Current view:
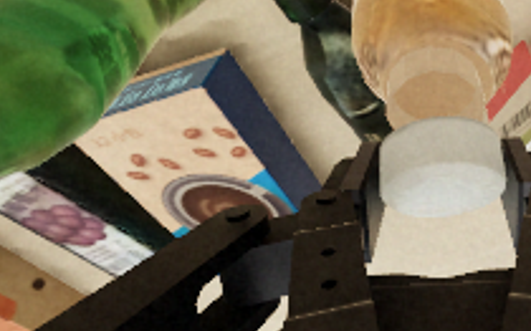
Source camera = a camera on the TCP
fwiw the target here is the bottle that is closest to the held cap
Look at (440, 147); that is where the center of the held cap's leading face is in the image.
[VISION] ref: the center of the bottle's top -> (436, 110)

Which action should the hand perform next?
Swing the held cap's rear end 20.5° toward the camera, pivoting on its leading end. Shift the held cap 8.5 mm toward the camera. Then slide it straight on.
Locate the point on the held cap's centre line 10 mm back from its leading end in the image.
(442, 174)
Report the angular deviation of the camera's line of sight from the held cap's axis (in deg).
61.4°
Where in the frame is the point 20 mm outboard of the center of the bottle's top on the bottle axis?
(439, 149)
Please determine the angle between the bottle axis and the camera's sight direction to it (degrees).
36.3°
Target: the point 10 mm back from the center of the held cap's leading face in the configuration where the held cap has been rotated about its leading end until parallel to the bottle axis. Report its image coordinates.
(442, 168)
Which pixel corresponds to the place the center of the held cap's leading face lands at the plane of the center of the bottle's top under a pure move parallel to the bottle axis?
(438, 129)
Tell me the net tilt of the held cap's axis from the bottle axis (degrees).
20.5°
